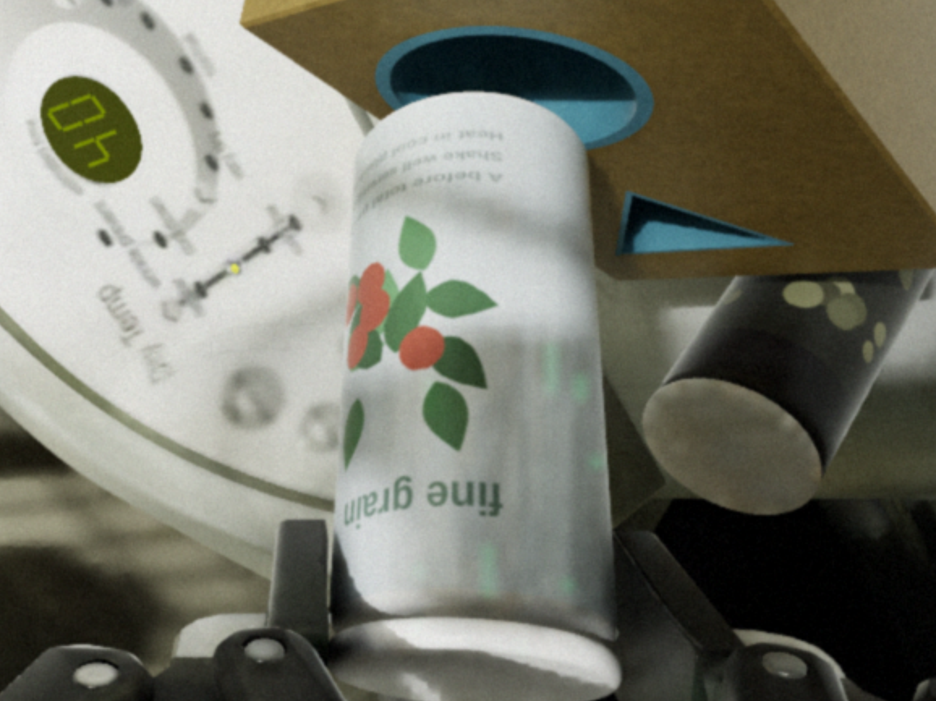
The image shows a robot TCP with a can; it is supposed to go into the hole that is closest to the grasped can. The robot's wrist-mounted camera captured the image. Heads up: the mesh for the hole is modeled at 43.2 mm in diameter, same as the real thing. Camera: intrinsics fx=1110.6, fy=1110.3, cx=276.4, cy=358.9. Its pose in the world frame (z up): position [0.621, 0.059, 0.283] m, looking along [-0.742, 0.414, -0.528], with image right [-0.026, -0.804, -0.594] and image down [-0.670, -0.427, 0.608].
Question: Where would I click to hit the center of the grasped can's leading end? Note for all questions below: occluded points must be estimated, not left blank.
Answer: (469, 162)

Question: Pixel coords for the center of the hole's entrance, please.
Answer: (510, 96)

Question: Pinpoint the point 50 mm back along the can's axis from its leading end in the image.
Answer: (465, 416)

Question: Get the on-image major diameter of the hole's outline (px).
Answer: 247 px

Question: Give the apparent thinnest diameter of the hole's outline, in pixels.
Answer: 110 px

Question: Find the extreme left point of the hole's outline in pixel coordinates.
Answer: (389, 80)

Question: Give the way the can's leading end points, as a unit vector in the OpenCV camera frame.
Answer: [0.09, -0.89, 0.45]

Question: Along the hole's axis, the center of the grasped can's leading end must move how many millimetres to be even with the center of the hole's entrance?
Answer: 11.6 mm

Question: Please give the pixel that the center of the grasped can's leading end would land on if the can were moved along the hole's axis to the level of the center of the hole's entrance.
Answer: (479, 103)

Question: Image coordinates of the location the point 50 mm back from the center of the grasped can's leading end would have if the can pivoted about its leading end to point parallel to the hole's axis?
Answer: (419, 433)

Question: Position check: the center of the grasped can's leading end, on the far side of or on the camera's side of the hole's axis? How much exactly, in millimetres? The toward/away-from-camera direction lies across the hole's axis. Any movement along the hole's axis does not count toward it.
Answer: far side, 4.3 mm

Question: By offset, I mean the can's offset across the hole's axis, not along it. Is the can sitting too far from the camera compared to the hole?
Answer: Yes

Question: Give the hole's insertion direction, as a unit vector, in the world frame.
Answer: [0.51, 0.32, -0.80]

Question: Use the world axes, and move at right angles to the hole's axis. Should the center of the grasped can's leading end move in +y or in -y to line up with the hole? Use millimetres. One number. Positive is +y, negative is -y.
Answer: -5.7

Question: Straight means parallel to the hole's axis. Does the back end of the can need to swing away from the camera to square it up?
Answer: Yes

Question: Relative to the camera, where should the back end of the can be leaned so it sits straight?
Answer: Away from the camera

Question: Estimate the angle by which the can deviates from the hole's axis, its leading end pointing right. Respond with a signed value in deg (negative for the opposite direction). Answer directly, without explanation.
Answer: -8

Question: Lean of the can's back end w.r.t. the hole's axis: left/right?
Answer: right

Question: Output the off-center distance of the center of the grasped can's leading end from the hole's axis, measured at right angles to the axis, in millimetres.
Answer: 6.7 mm
